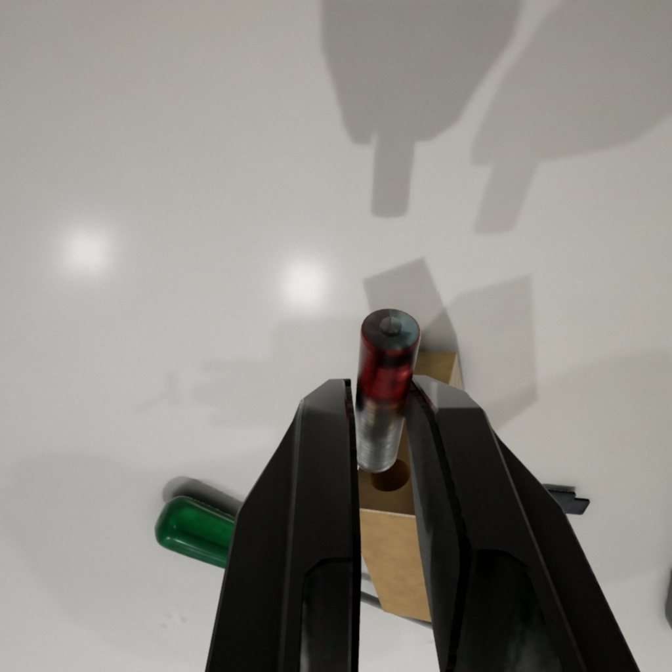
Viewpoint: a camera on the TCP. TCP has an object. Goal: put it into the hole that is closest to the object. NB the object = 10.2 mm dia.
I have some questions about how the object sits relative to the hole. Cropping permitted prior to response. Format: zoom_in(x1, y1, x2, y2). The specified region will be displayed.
zoom_in(270, 320, 560, 610)
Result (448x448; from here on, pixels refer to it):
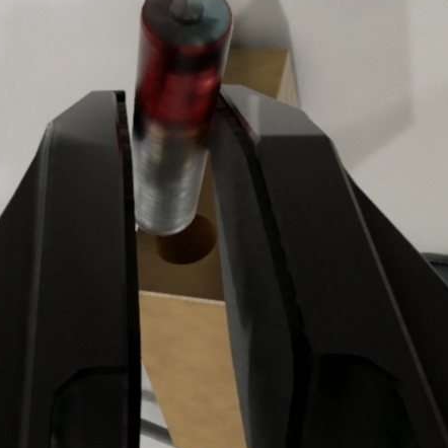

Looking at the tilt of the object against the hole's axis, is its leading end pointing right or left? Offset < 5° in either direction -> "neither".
Left

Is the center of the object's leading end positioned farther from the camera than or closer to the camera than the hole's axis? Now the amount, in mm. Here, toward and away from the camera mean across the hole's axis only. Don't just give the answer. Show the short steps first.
Leading end at (161, 206), hole at (185, 238)
Gap along the axis ≈ 17.7 mm
Pushed straight in, it lands at (184, 281)
Its miss has a component of 40.6 px closer to the camera
Scale that way ≈ 4.83 px/mm
Offset = 40.6 / 4.83 = 8.4 mm
=> Closer, 8.4 mm

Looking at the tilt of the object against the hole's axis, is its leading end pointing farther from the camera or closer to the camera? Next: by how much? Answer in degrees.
Farther, 17°

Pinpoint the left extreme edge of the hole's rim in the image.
(154, 247)

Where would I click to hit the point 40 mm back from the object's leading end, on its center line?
(184, 32)

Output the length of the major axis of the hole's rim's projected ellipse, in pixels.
64 px

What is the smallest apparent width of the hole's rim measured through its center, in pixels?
50 px

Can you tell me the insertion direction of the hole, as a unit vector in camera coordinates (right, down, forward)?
[0.25, 0.80, 0.54]
